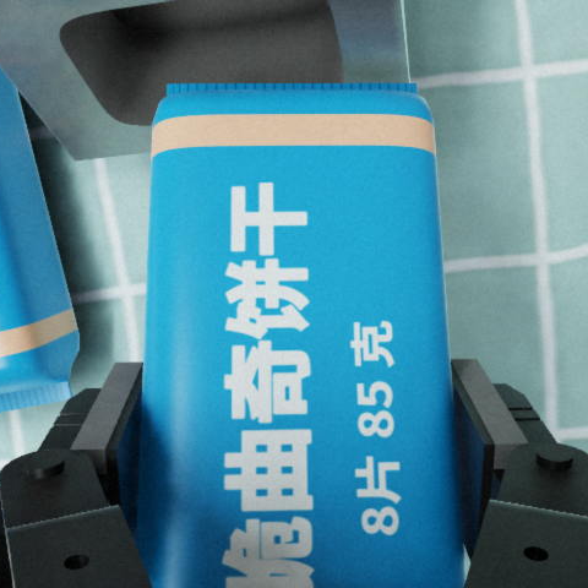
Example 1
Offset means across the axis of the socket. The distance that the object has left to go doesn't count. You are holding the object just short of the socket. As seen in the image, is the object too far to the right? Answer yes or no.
Yes

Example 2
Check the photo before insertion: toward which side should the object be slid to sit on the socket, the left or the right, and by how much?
The left, 17.0 mm

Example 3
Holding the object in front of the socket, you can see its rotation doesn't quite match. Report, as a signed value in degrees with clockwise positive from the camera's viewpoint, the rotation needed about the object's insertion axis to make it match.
-11 degrees

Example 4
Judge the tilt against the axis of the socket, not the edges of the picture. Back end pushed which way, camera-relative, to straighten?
Toward the camera.
